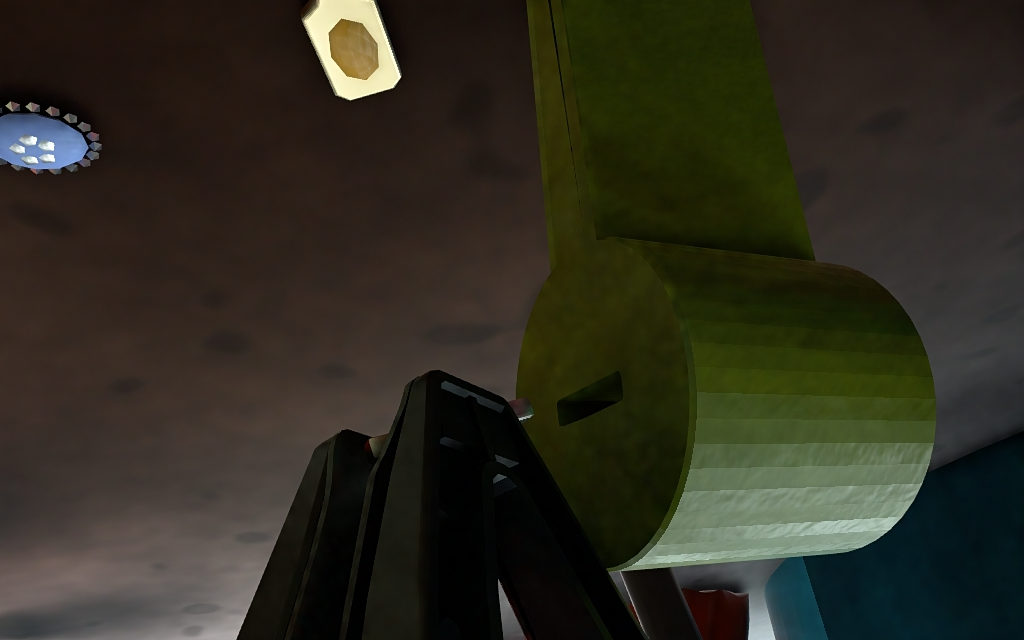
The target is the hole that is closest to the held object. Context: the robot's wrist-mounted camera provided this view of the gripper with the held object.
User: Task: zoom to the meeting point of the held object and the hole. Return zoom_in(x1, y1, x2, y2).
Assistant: zoom_in(330, 220, 680, 570)
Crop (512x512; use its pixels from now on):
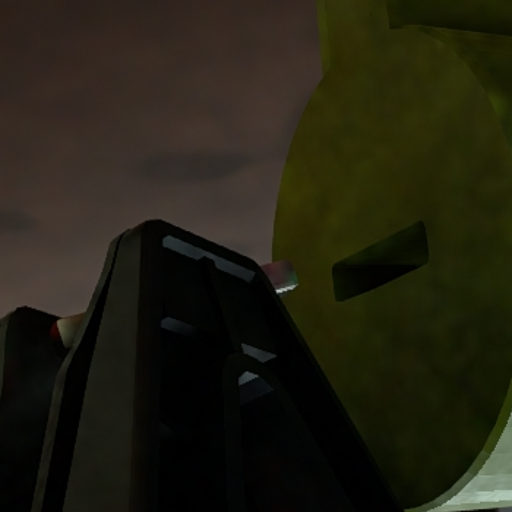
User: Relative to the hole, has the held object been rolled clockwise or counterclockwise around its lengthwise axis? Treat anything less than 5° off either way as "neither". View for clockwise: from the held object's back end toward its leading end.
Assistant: counterclockwise
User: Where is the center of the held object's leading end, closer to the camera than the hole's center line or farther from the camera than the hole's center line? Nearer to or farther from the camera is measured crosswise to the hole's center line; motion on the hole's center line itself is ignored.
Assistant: farther
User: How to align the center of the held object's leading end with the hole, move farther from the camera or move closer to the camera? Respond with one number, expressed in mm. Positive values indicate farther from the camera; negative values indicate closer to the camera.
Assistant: -1.7
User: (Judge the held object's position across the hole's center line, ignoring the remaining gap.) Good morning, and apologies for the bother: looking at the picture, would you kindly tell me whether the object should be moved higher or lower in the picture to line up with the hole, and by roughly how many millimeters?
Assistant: Higher, by 1.1 mm
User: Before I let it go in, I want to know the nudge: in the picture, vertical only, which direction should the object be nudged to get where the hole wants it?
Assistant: Up
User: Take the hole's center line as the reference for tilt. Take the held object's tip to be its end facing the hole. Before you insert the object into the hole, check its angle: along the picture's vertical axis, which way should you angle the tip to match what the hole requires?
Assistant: Down
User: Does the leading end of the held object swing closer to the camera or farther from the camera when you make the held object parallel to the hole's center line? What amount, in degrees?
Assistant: 1.2° farther
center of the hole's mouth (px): [377, 264]
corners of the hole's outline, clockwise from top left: [331, 265], [424, 218], [430, 264], [335, 305]
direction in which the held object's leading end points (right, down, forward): [0.88, -0.19, 0.43]
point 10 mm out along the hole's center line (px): [268, 262]
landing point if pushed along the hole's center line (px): [366, 277]
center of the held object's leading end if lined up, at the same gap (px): [300, 263]
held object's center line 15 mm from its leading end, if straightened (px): [114, 273]
